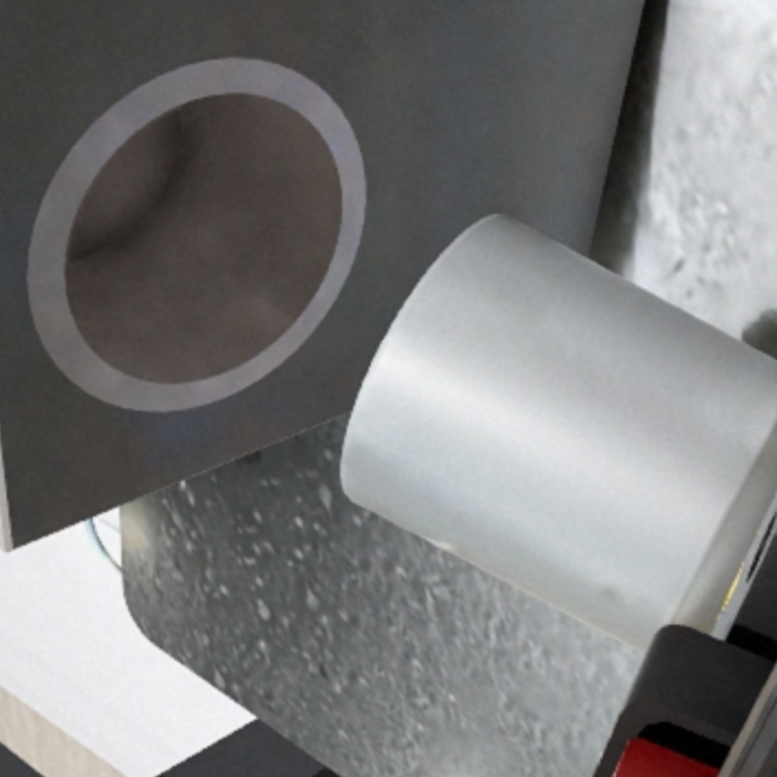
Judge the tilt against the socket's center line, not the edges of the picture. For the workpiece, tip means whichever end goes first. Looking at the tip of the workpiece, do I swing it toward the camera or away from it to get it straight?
Away
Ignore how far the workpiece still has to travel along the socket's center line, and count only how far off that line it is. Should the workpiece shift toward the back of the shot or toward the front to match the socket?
Toward the front
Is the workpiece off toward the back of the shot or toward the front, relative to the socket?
Toward the back
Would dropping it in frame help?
Yes
